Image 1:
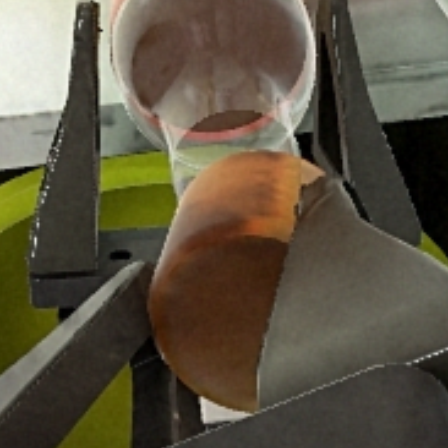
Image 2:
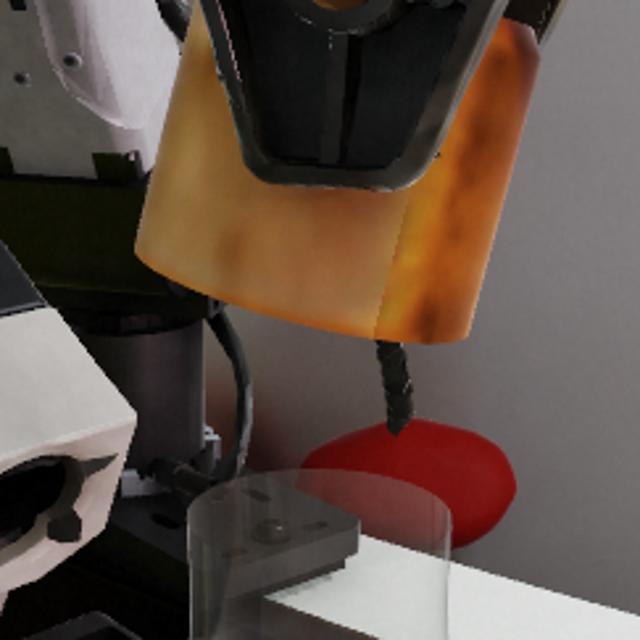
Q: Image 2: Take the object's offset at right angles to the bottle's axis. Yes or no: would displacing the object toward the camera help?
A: No
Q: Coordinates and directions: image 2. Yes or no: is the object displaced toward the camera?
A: Yes
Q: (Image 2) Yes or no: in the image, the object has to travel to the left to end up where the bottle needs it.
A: No
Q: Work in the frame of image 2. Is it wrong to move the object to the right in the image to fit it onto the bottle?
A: No
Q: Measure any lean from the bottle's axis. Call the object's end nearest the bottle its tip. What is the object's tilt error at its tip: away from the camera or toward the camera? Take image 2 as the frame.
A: The tip is off by 2.7° toward the camera.
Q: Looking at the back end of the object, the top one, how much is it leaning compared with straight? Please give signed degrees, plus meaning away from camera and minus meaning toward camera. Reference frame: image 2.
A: +2.7°
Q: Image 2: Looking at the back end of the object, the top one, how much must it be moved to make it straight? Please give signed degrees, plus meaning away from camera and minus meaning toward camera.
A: -2.7°
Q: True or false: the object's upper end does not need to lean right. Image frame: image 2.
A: true
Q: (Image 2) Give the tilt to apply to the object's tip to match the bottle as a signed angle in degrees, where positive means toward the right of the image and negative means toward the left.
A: +13.1°
